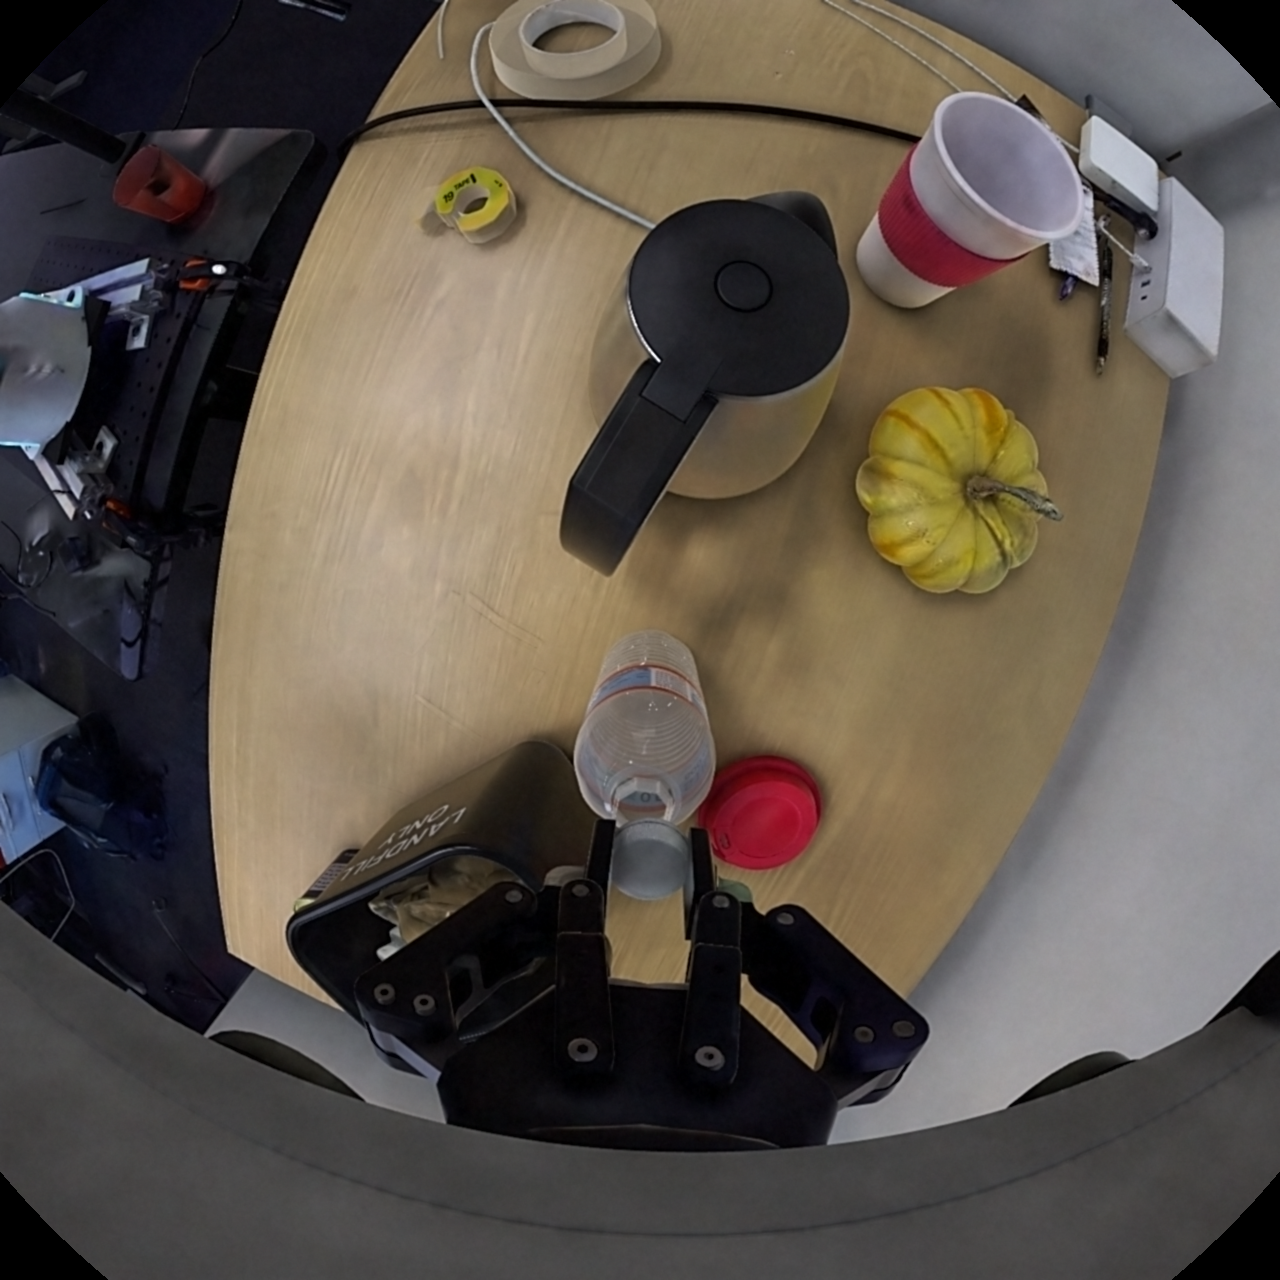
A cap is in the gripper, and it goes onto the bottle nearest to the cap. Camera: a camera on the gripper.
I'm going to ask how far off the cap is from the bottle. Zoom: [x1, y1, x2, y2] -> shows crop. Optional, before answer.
[560, 760, 710, 910]
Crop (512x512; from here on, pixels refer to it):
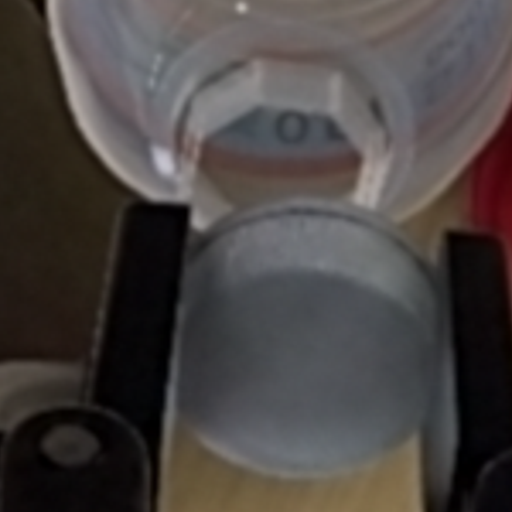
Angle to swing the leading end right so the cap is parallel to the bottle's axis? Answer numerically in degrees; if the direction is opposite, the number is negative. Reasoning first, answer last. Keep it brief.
Leading end at [305, 309]
10 mm back along its center line: [302, 366]
If it were straight, that would be at [304, 364]
The difference has a component of 1.1 px left
At about 10.0 px/mm, that's 1.1 / 10.0 = 0.1 mm
Its back end leans asin(0.1 / 10) = 1° that way, so its leading end points right
So: -1
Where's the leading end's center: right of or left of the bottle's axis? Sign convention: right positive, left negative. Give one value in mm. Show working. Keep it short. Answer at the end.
Leading end at [305, 309], bottle at [279, 184]
Gap along the axis ≈ 16.4 mm
Pushed straight on, it lands at [307, 228]
Its miss has a component of 30.0 px right
Scale that way ≈ 8.99 px/mm
Offset = 30.0 / 8.99 = 3.3 mm
So: 3.3
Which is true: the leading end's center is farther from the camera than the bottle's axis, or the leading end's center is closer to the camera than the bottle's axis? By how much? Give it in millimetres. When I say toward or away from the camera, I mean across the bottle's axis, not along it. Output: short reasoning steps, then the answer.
Leading end at [305, 309], bottle at [279, 184]
Gap along the axis ≈ 16.4 mm
Pushed straight on, it lands at [307, 228]
Its miss has a component of 42.2 px farther from the camera
Scale that way ≈ 7.55 px/mm
Offset = 42.2 / 7.55 = 5.6 mm
So: 5.6 mm farther
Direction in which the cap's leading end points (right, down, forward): [0.04, -0.25, 0.97]
